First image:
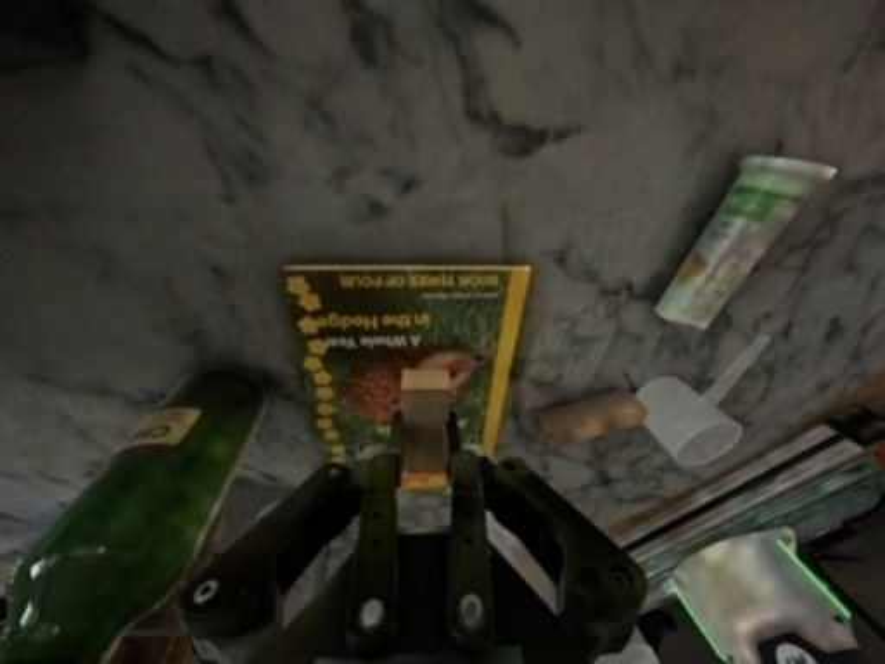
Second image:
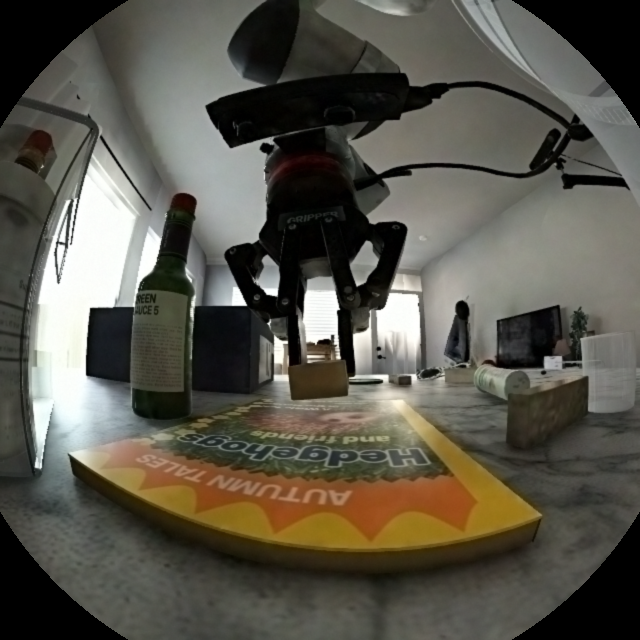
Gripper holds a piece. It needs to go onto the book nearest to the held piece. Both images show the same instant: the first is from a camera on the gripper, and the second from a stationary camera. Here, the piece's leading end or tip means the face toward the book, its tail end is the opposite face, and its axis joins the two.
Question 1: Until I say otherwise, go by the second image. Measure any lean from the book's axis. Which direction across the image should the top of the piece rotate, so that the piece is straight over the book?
Right
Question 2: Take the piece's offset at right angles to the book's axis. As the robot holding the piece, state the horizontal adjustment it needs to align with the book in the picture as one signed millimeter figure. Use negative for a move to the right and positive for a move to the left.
+8 mm
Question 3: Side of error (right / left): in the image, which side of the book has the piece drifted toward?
Right
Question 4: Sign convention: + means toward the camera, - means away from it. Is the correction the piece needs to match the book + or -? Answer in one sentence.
The correction is +.
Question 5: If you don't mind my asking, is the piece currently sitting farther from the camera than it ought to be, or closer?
farther
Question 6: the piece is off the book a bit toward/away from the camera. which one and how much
away, 10 mm
